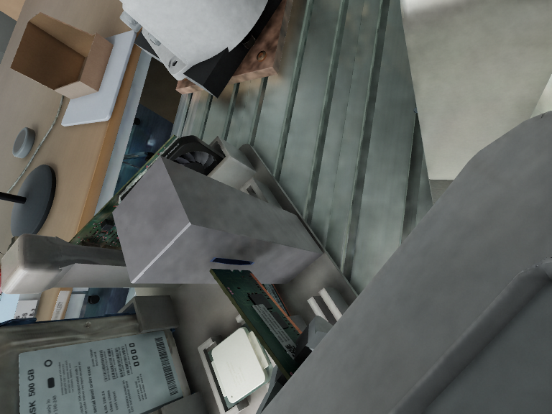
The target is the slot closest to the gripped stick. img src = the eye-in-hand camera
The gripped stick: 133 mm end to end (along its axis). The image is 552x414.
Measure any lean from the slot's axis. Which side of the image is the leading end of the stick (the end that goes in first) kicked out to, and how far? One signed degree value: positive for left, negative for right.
10°
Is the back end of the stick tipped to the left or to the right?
right
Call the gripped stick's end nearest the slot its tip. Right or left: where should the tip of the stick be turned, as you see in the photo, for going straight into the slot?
right
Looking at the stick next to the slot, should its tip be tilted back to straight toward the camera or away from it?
Its tip should be tilted back toward the camera.
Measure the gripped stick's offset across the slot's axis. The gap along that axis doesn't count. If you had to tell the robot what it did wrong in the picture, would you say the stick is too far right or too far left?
I'd say it's too far left.
